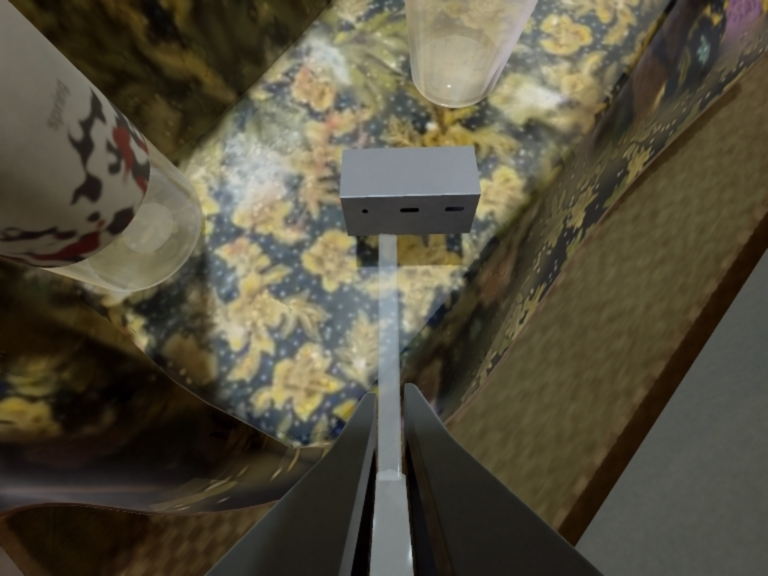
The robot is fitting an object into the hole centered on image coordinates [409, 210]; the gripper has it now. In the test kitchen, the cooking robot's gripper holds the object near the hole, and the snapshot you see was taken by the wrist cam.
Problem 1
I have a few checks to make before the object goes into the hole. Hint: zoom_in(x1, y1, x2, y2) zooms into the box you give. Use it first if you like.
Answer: zoom_in(310, 180, 460, 330)
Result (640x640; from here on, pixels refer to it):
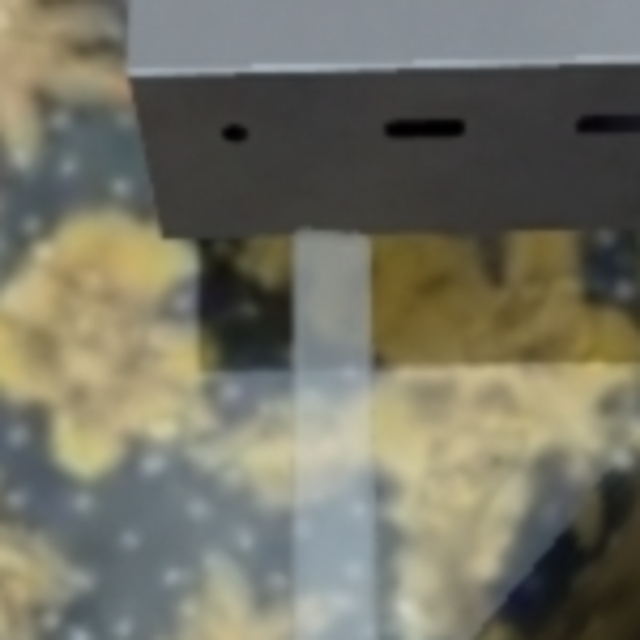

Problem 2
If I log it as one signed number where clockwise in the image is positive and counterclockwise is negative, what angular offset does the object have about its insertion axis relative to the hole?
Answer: 11°

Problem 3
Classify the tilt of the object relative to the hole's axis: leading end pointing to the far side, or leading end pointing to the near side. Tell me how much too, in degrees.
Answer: 0 degrees
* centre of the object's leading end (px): (331, 234)
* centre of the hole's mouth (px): (425, 128)
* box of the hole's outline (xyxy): [384, 119, 465, 138]
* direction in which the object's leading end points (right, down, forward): [-0.01, -0.89, 0.45]
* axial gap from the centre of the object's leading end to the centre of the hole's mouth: 11.9 mm
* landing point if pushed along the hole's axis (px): (330, 130)
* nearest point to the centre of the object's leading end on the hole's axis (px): (429, 232)
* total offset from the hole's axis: 9.0 mm
